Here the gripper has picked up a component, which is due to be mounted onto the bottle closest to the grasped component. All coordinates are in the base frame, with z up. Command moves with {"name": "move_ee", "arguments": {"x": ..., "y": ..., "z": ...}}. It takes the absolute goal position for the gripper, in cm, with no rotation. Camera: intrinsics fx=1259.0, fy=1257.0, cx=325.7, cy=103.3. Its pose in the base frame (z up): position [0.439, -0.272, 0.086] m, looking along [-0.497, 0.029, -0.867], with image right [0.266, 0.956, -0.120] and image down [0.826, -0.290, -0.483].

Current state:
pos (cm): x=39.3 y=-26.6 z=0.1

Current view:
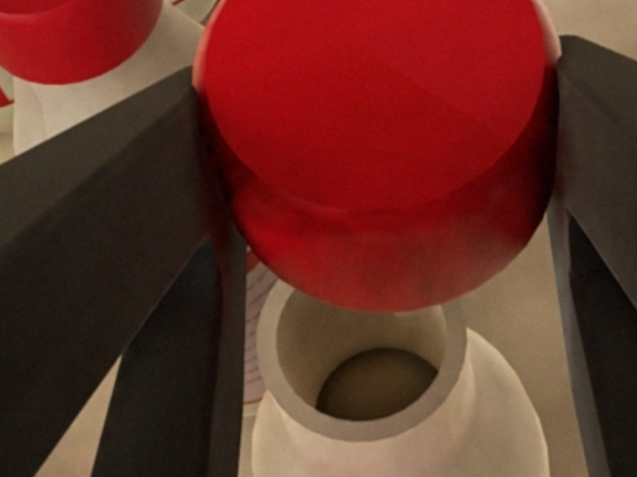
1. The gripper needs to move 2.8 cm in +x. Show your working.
Now at x=39.3 y=-26.6 z=0.1
Move by x=2.8 y=0.0 z=0.0
x: 39.3 + 2.8 = 42.1
y: -26.6 + 0.0 = -26.6
z: 0.1 + 0.0 = 0.1
Final answer: {"name": "move_ee", "arguments": {"x": 42.1, "y": -26.6, "z": 0.1}}
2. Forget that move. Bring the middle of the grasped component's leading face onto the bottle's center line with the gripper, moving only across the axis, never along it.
{"name": "move_ee", "arguments": {"x": 39.3, "y": -27.2, "z": 0.1}}
